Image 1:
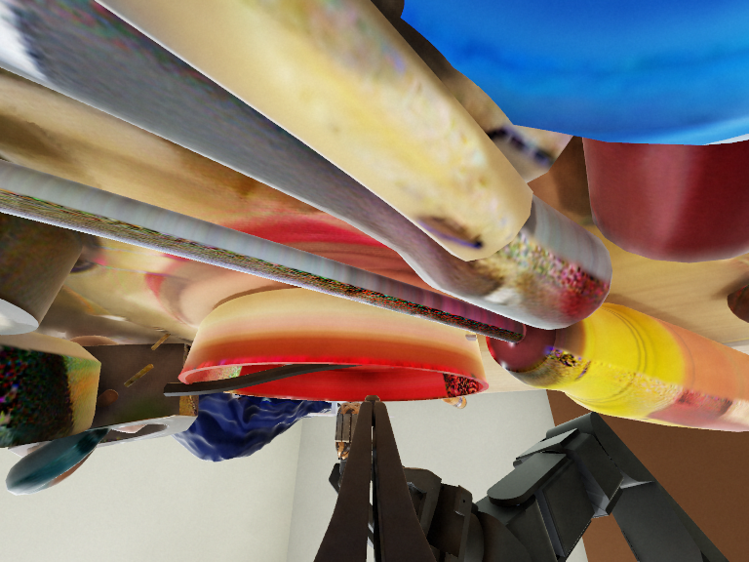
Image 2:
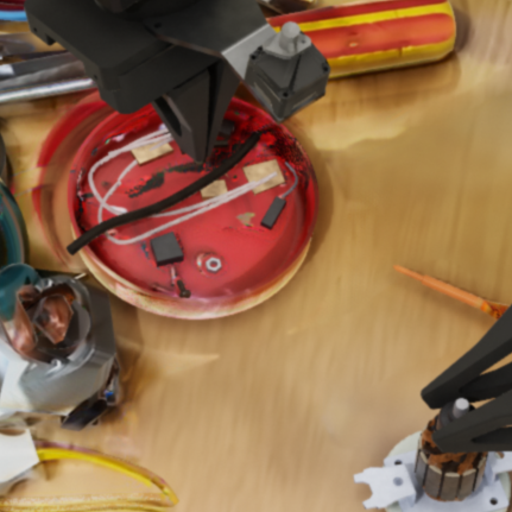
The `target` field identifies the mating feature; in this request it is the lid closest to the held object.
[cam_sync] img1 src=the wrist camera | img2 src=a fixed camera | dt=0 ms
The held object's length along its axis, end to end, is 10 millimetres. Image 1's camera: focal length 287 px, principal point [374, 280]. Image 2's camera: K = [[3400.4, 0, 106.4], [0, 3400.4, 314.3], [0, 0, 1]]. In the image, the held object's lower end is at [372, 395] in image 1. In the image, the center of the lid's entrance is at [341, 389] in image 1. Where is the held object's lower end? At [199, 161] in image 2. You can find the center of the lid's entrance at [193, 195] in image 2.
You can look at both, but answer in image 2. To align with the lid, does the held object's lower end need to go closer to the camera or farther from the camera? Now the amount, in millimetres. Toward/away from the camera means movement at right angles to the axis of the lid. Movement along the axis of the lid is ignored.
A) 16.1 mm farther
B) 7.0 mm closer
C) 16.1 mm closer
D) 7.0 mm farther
C

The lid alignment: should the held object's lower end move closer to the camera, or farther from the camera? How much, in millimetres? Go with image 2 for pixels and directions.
16.1 mm closer
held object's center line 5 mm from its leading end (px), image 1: [372, 410]
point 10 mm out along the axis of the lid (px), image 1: [339, 417]
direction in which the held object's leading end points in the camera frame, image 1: [0.02, -0.86, 0.52]
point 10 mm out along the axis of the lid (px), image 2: [193, 183]
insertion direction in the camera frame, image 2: [-0.01, 0.51, 0.86]
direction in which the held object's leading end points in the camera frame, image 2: [0.03, 0.55, 0.83]
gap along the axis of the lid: 3.0 mm
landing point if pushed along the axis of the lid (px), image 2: [199, 165]
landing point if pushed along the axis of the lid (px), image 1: [372, 386]
